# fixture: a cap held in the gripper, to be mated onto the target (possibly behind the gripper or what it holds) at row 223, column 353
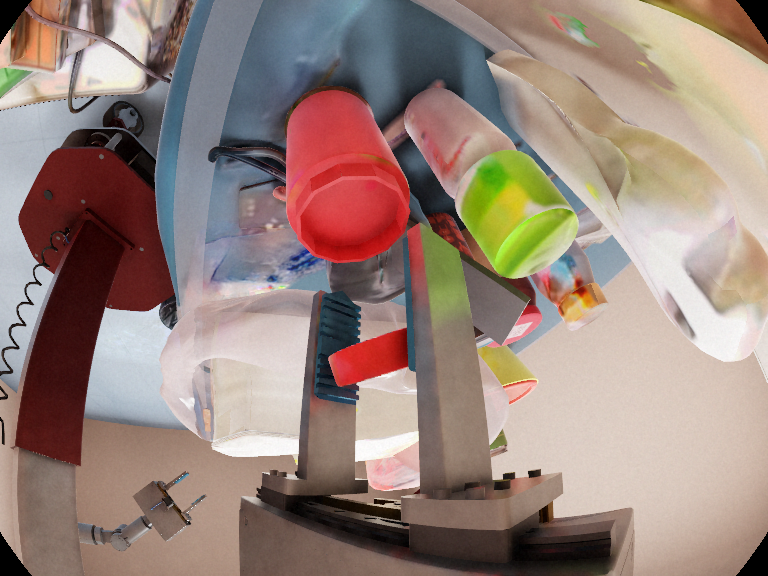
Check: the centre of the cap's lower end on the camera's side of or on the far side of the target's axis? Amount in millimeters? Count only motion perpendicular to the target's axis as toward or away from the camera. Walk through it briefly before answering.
Leading end at [388, 338], target at [353, 223]
Gap along the axis ≈ 31.1 mm
Pushed straight on, it lands at [371, 275]
Its miss has a component of 54.2 px away from the camera
Scale that way ≈ 1.71 px/mm
Offset = 54.2 / 1.71 = 31.7 mm
Answer: 31.7 mm to the far side

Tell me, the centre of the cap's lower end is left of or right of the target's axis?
Right

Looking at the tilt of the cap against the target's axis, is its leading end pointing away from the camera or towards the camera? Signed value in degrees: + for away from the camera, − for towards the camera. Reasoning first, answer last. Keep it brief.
If it were straight, the cap would be seen about 64° from end-on
It's seen about 85° from end-on
Its tail end leans 85 - 64 = 21° away from the camera, so its leading end points towards the camera
Answer: -21
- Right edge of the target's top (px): [409, 210]
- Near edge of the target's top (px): [341, 177]
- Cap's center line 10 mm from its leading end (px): [396, 363]
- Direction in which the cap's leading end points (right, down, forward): [-0.31, -0.92, 0.24]
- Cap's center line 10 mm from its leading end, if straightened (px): [394, 362]
